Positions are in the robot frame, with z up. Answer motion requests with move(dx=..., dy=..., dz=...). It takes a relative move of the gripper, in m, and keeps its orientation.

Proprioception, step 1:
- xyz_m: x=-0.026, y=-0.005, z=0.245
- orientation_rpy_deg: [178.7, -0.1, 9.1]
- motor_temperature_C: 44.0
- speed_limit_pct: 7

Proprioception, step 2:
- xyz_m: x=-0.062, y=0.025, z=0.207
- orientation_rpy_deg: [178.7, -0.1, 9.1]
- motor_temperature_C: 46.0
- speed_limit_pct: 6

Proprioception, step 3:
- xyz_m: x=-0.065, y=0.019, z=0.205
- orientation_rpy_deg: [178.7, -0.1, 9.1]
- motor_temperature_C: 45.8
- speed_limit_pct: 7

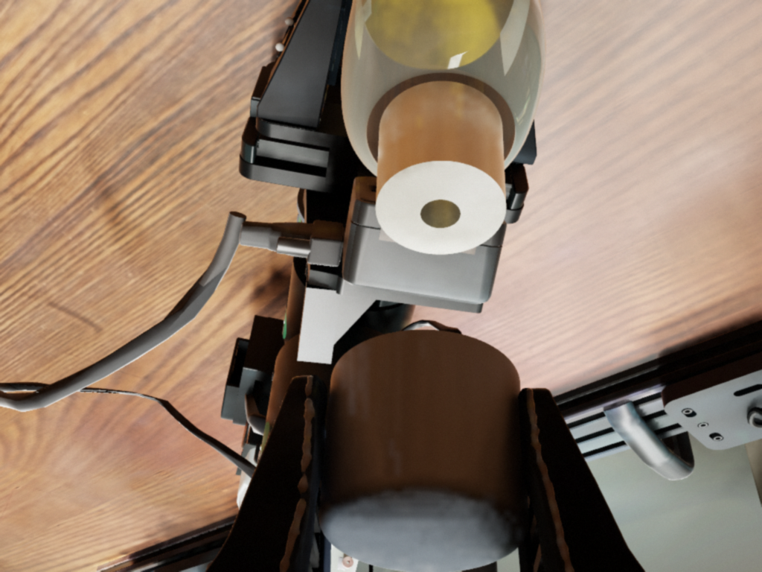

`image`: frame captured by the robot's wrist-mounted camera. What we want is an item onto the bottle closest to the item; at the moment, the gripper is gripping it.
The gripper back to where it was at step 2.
move(dx=0.003, dy=0.006, dz=0.002)
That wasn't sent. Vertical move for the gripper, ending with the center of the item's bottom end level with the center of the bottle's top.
move(dx=0.000, dy=0.000, dz=-0.039)
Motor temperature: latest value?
45.8 C
